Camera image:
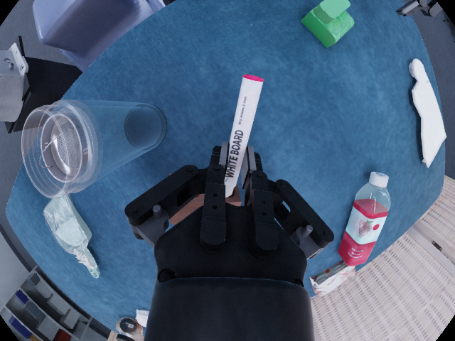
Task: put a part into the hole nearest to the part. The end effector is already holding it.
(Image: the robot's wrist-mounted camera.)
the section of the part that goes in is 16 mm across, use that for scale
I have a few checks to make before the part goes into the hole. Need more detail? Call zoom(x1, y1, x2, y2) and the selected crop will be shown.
zoom(190, 130, 290, 230)
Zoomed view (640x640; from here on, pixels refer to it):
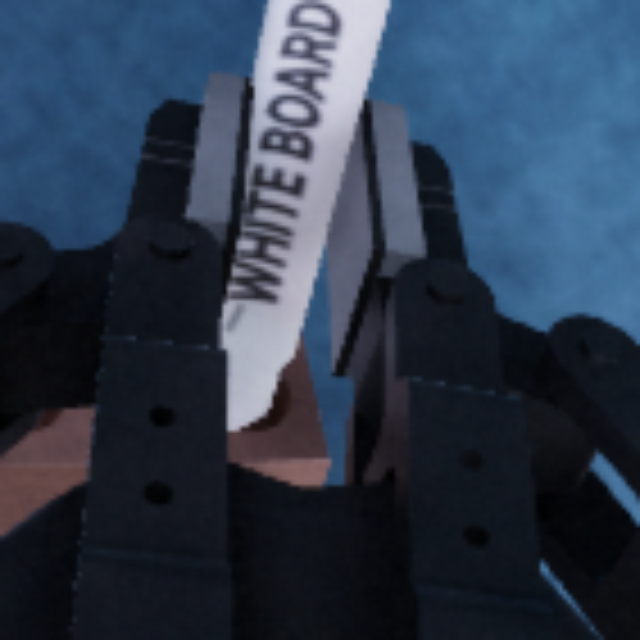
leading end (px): (228,418)
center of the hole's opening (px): (245,394)
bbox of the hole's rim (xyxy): [197, 358, 291, 432]
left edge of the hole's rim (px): (198,382)
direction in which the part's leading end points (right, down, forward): [-0.17, 0.77, 0.61]
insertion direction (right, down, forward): [-0.15, 0.71, 0.69]
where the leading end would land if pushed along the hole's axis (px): (227,422)

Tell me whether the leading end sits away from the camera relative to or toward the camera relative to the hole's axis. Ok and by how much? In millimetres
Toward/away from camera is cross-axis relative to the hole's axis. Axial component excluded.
toward, 7.3 mm

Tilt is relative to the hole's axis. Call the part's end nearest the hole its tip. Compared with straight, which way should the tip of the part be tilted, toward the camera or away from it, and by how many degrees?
Away from the camera, 6°
